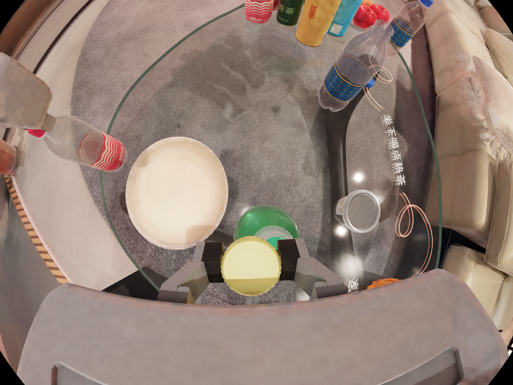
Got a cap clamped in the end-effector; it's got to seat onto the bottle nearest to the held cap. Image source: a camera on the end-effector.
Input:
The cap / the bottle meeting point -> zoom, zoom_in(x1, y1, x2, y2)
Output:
zoom_in(180, 180, 310, 310)
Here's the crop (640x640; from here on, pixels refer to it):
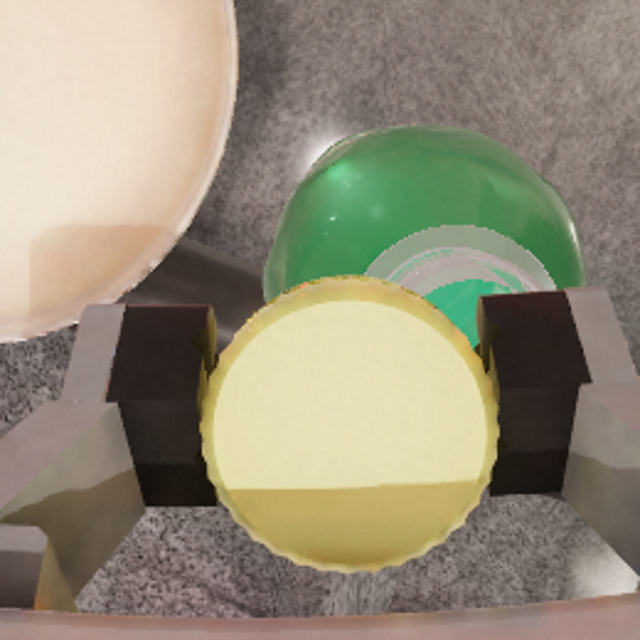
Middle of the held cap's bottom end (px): [349, 406]
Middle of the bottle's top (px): [471, 360]
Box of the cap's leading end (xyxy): [217, 275, 481, 532]
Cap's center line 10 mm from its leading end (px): [349, 420]
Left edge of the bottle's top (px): [374, 362]
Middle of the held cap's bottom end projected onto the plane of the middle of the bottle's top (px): [347, 377]
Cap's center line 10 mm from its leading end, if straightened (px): [350, 430]

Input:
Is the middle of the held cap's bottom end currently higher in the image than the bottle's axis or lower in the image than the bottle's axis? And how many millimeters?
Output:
Lower, 2.1 mm

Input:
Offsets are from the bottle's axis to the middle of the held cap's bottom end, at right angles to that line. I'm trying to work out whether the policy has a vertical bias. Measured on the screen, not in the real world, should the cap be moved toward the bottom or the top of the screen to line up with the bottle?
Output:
Top

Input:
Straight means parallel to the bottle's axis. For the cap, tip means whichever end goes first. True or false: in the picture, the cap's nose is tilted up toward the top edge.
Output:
False
